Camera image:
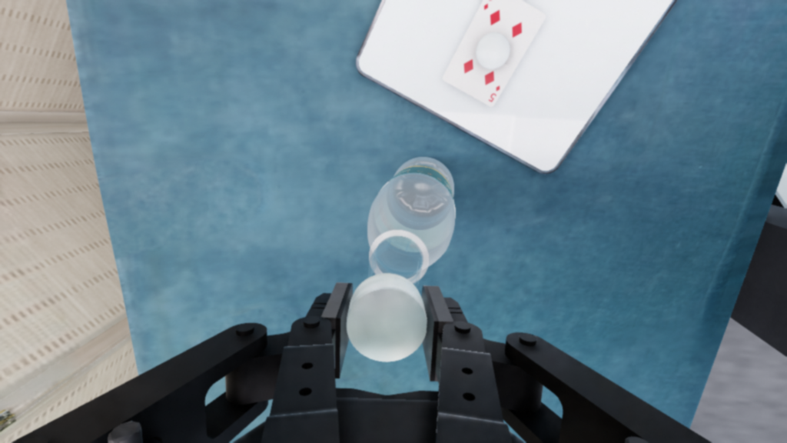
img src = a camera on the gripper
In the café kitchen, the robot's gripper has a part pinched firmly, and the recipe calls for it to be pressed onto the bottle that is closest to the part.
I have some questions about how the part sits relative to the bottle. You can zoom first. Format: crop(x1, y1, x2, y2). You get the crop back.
crop(290, 200, 460, 370)
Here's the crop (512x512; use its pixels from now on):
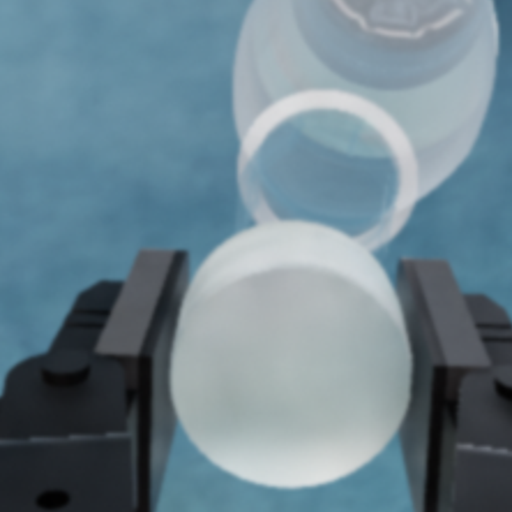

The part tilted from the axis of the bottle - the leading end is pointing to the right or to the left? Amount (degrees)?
left, 8 degrees

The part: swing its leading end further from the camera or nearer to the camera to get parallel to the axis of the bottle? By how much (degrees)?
nearer, 6 degrees

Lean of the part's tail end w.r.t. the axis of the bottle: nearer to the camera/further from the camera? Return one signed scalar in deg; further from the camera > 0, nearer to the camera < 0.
-6

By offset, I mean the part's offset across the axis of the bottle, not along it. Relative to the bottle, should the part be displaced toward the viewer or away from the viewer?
Toward the viewer

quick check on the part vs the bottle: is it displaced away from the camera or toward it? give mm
away from the camera, 7.6 mm

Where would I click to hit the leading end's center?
[290, 321]

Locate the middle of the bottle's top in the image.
[311, 219]

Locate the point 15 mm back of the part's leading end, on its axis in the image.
[291, 375]

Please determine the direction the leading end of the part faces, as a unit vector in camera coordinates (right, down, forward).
[-0.02, -0.22, 0.98]

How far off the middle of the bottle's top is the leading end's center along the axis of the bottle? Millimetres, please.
17.8 mm

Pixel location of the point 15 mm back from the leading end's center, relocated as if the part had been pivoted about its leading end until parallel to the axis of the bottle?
[271, 381]

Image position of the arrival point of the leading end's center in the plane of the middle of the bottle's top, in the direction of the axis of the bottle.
[309, 264]
